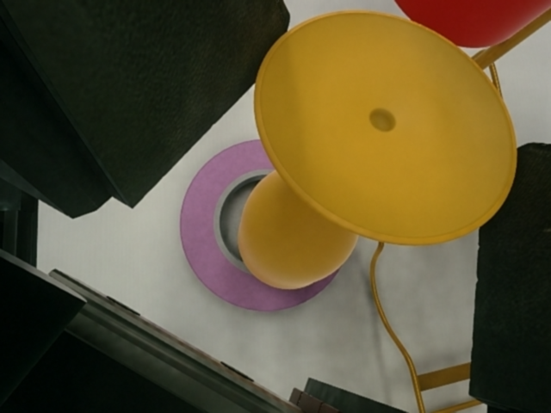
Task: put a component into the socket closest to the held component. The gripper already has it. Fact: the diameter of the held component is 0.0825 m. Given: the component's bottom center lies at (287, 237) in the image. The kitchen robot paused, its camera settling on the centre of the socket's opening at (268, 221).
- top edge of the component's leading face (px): (285, 191)
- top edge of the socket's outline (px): (268, 174)
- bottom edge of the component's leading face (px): (289, 289)
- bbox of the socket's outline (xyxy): [219, 174, 315, 270]
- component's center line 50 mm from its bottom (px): (300, 221)
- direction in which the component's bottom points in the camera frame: [-0.13, 0.32, 0.94]

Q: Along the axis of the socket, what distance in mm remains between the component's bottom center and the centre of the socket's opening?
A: Hard to tell from nearly end-on: probably 0 to 18 mm. A side view would settle it.
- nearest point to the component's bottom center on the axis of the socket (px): (269, 220)
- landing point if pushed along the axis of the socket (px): (286, 237)
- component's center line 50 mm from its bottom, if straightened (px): (298, 236)

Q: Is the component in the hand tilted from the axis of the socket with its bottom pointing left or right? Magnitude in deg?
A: left, 2°

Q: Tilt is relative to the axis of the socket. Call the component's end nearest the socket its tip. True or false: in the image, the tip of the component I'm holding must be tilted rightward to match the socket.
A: True

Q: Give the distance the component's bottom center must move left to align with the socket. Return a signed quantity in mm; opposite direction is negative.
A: 16

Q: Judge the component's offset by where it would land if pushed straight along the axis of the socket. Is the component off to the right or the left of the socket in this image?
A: The right

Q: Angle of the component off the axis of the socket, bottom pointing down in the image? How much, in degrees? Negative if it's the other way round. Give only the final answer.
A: 11

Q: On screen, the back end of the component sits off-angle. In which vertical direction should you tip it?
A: Down

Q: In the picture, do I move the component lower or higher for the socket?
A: Move it higher in the picture.

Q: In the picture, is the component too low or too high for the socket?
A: It's too low in the picture.
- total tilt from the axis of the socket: 11°
